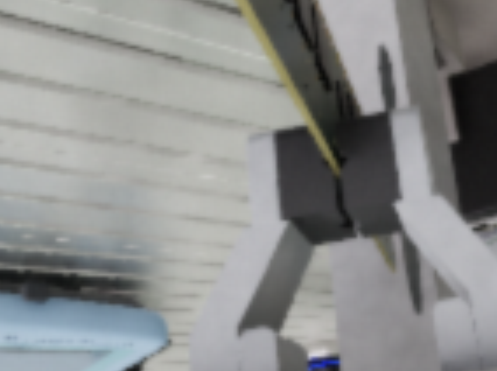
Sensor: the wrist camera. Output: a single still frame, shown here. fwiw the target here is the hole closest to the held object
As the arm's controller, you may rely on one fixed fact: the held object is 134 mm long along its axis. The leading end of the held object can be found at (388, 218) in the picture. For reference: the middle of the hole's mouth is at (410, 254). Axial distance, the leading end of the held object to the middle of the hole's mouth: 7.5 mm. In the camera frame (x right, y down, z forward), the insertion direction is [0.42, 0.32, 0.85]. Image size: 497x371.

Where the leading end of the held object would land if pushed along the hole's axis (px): (399, 226)
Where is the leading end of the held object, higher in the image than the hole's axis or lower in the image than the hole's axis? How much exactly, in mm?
Higher, 8.3 mm
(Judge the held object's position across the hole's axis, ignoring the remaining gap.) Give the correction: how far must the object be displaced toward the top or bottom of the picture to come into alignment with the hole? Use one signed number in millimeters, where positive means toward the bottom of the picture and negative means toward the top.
+8.3 mm
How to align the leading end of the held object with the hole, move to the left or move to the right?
Right
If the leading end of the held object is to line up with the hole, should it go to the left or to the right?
Right
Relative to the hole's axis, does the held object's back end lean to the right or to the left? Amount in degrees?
Right, 16 degrees
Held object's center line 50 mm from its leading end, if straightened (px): (290, 150)
